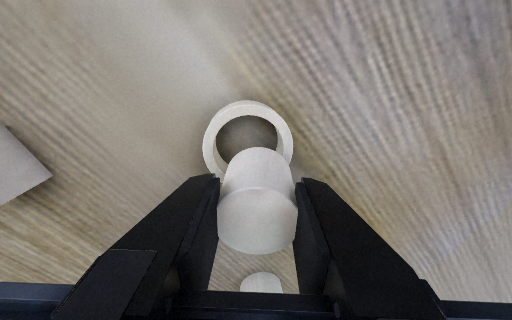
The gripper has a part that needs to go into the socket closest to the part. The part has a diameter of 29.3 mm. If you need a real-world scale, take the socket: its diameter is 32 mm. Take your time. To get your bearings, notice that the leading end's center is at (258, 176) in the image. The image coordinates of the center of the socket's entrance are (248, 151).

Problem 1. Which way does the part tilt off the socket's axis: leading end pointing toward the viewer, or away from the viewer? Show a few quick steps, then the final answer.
Leading end at (258, 176)
30 mm back along its center line: (256, 223)
If it were straight, that would be at (268, 217)
The difference has a component of 3.5 px away from the viewer
At about 2.46 px/mm, that's 3.5 / 2.46 = 1.4 mm
Its rear end leans asin(1.4 / 30) = 3° that way, so its leading end points toward the viewer
Answer: toward

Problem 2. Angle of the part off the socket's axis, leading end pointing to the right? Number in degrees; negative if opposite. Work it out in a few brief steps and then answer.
Leading end at (258, 176)
30 mm back along its center line: (256, 223)
If it were straight, that would be at (268, 217)
The difference has a component of 12.7 px to the left
At about 3.04 px/mm, that's 12.7 / 3.04 = 4.2 mm
Its rear end leans asin(4.2 / 30) = 8° that way, so its leading end points to the right
Answer: 8

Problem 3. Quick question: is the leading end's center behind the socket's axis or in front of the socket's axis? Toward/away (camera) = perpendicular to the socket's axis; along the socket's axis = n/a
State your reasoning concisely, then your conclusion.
Leading end at (258, 176), socket at (248, 151)
Gap along the axis ≈ 4.8 mm
Pushed straight in, it lands at (257, 171)
Its miss has a component of 22.0 px away from the viewer
Scale that way ≈ 1.96 px/mm
Offset = 22.0 / 1.96 = 11.2 mm
Answer: behind

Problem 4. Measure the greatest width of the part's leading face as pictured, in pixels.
64 px

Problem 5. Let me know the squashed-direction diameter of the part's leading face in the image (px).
55 px

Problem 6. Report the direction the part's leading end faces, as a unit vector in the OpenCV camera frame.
[0.03, -0.45, 0.89]

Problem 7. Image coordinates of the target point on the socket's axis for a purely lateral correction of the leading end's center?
(249, 154)

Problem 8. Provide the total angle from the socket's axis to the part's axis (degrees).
8°
